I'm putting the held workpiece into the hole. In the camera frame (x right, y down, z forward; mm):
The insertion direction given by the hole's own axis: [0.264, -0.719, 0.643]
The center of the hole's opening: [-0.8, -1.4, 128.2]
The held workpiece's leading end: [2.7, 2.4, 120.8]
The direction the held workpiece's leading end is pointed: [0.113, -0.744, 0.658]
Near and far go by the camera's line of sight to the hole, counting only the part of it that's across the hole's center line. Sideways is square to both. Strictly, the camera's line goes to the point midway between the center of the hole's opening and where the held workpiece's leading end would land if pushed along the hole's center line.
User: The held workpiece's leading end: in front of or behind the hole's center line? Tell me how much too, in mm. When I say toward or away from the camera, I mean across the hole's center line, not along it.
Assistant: In front, 4.1 mm

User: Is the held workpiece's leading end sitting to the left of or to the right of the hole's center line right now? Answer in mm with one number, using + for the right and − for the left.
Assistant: 4.7

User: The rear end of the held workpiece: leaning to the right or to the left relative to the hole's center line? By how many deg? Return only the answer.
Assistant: Right, 9°
